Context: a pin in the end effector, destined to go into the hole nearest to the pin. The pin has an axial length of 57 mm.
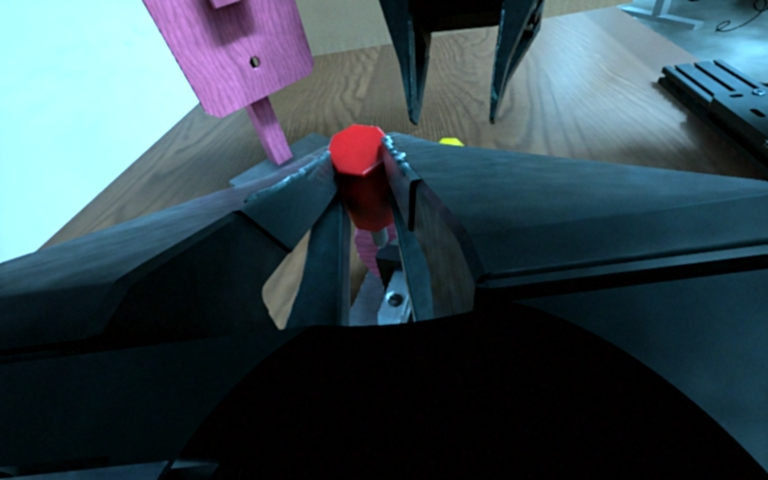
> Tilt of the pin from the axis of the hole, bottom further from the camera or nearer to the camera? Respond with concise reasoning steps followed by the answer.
If it were straight, the pin would be seen about 45° from end-on
It's seen about 24° from end-on
Its back end leans 45 - 24 = 21° nearer to the camera, so its bottom points further from the camera
Answer: further
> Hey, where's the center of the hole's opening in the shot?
[395, 298]
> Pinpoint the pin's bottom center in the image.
[382, 245]
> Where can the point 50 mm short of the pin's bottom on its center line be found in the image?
[362, 165]
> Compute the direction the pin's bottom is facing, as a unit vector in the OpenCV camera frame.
[0.09, 0.41, 0.91]
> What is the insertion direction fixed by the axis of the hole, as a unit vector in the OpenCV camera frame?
[0.17, 0.70, 0.69]
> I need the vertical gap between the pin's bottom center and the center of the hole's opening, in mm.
36.1 mm
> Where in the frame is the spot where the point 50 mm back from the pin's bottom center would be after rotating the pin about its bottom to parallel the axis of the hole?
[351, 123]
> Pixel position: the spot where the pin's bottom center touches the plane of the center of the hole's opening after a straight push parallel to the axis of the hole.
[395, 299]
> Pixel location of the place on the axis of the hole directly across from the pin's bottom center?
[381, 244]
